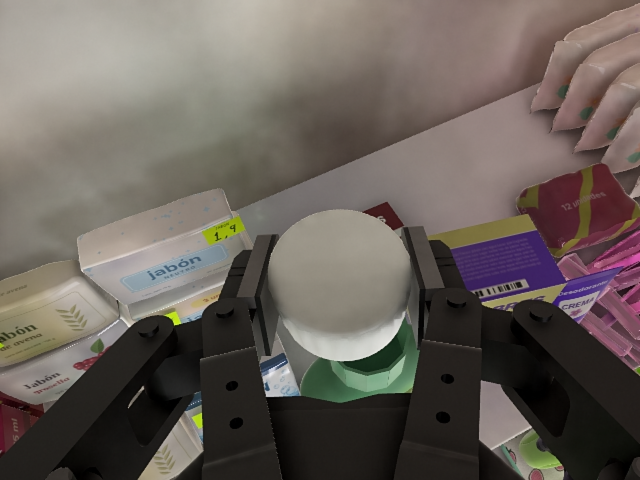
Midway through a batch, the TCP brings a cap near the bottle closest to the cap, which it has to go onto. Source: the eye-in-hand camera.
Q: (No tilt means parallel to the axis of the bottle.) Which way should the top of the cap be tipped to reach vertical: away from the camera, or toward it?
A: away
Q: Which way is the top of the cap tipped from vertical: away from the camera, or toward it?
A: toward
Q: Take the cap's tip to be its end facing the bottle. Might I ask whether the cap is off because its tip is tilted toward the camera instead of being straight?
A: No
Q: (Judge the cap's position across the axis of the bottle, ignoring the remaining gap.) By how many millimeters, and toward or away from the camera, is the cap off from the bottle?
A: 4.1 mm toward the camera.
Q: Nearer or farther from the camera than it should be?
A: nearer
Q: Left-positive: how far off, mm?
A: 8.9 mm
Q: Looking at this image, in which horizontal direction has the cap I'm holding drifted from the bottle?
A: To the left.
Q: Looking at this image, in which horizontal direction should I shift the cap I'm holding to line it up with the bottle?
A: To the right.
